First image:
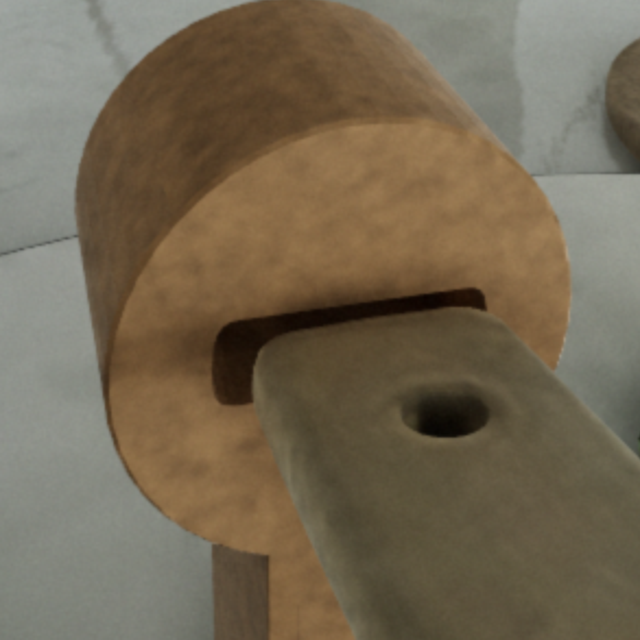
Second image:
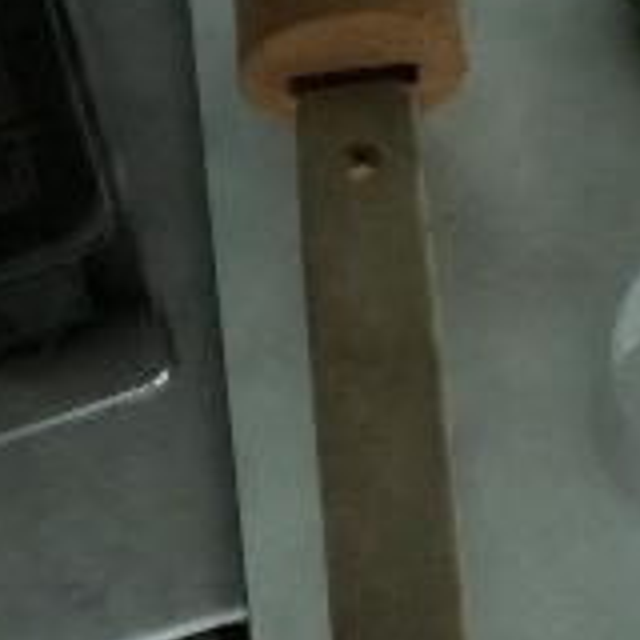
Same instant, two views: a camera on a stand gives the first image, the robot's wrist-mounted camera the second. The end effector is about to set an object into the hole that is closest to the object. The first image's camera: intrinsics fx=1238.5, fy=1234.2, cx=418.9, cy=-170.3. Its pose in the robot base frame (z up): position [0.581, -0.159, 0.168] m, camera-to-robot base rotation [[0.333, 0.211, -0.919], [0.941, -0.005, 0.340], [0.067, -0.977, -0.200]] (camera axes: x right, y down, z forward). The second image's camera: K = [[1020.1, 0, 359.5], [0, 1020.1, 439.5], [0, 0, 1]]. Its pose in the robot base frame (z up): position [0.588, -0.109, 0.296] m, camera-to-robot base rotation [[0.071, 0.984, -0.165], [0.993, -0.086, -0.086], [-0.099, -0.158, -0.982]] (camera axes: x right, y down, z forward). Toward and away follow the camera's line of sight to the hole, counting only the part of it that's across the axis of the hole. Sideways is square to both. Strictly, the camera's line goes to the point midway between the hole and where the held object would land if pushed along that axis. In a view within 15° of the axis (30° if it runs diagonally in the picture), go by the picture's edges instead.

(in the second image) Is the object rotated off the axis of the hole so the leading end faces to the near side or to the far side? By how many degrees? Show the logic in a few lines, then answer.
If it were straight, the object would be seen about 62° from end-on
It's seen about 53° from end-on
Its rear end leans 62 - 53 = 9° to the near side, so its leading end points to the far side
Answer: Far side, 9°

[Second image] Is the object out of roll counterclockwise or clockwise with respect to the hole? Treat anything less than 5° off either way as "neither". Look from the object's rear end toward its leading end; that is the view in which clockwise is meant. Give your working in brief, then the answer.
Across its leading end, its midline runs from (303, 96) to (403, 83)
Matched to the hole, that would run from (303, 96) to (403, 83)
So it's rolled about 0°
Answer: neither

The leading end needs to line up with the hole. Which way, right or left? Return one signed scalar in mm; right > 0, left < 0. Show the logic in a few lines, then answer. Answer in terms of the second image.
Leading end at (353, 90), hole at (352, 80)
Gap along the axis ≈ 3.7 mm
Pushed straight in, it lands at (352, 74)
Its miss has a component of 0.0 px left
Scale that way ≈ 4.63 px/mm
Offset = 0.0 / 4.63 = 0.0 mm
Answer: 0.0

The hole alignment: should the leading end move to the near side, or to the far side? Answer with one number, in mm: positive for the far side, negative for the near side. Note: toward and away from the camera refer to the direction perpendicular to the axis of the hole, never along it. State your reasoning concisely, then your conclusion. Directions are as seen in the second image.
The second image: leading end at (353, 90), hole at (352, 80)
The first image: leading end at (368, 342), hole at (354, 345)
Let g be the gap along the axis, d the offset away from the second image's camera, and s the offset to the right in the second image
s ≈ 0.0 mm
In the second image it looks 1.9 mm out along the axis: 0.88 g + 0.48 d = 1.9
In the first image it looks 1.3 mm across the axis (right is positive): -0.49 d + 0.87 s = 1.3
Solving: g = 3.6 mm, d = -2.7 mm
Answer: +2.7
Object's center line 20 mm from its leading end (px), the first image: (443, 449)
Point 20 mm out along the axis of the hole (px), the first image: (419, 482)
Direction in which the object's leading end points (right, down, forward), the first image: [-0.35, -0.06, 0.93]
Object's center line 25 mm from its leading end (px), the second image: (361, 191)
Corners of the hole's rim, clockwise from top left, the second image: (282, 77), (418, 61), (420, 84), (290, 99)
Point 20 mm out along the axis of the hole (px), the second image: (359, 167)
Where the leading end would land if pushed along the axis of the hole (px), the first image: (357, 321)
